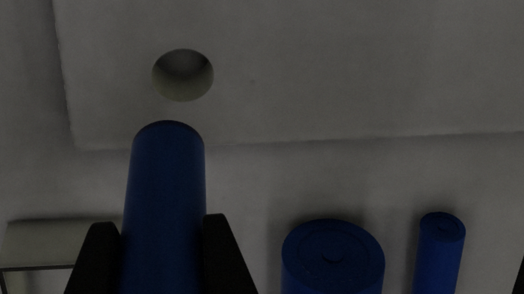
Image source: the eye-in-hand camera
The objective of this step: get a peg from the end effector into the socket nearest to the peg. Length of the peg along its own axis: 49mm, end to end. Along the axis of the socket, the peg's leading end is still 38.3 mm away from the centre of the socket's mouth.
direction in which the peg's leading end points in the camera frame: [-0.01, -0.52, 0.86]
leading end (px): [168, 148]
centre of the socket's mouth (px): [182, 76]
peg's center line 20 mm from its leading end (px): [165, 211]
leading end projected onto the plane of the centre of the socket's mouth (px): [167, 60]

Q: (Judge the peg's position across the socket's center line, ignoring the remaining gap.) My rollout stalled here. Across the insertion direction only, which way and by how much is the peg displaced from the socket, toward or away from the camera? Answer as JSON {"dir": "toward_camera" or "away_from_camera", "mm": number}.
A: {"dir": "toward_camera", "mm": 5.0}

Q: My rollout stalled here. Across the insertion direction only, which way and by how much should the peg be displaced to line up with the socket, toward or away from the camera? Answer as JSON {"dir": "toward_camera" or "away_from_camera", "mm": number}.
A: {"dir": "away_from_camera", "mm": 5.0}
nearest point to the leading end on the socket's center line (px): [186, 165]

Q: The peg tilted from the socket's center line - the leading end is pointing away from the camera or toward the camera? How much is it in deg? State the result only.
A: away, 0.4°
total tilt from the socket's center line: 1.9°
